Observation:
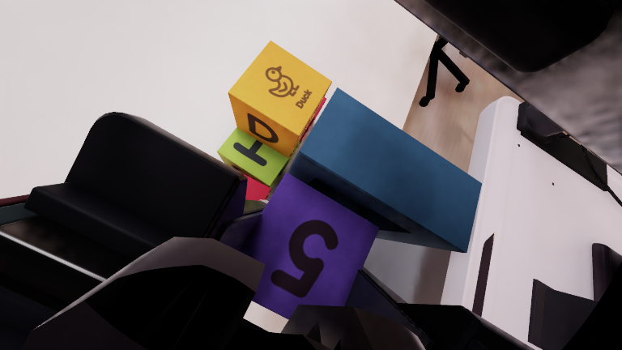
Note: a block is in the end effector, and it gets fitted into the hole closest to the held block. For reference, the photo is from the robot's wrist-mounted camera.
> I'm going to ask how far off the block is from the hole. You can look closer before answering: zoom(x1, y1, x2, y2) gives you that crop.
zoom(260, 60, 500, 300)
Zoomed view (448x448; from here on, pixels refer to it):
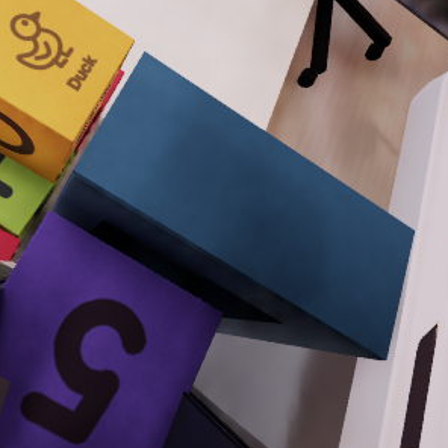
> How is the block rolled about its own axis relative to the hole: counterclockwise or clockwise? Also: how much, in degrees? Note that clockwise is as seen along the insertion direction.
0°
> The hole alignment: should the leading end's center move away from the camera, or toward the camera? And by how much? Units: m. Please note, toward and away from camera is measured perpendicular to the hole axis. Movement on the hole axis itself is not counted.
0.0004 m away
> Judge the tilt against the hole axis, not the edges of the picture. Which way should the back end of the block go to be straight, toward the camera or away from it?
Toward the camera, by 4°.
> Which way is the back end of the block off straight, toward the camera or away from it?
Away from the camera, by 4°.
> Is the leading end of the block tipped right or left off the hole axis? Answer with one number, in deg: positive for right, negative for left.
1
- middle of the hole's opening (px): (155, 277)
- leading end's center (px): (113, 264)
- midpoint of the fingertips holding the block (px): (73, 321)
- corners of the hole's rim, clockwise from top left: (68, 246), (106, 217), (283, 323), (184, 314)
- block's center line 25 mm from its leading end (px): (72, 340)
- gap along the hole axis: 0.0023 m
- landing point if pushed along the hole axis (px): (116, 258)
